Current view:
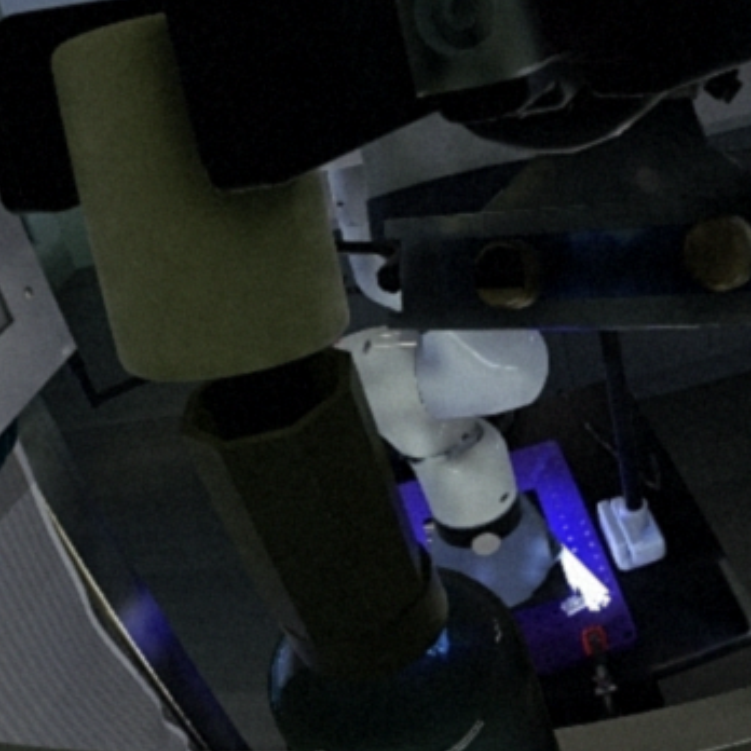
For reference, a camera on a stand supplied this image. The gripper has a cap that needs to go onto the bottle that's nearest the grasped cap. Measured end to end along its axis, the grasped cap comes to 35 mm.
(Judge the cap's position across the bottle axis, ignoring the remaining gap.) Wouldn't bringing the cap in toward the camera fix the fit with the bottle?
Yes

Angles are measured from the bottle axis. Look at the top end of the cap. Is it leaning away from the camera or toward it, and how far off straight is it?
Away from the camera, 10 degrees

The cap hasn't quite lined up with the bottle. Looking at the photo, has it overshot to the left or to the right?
It has overshot to the left.

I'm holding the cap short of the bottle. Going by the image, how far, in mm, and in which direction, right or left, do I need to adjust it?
1.1 mm, right

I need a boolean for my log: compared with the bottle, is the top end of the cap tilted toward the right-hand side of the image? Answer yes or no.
yes

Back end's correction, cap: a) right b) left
b

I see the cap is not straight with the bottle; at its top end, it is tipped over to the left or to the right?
It is tipped to the right.
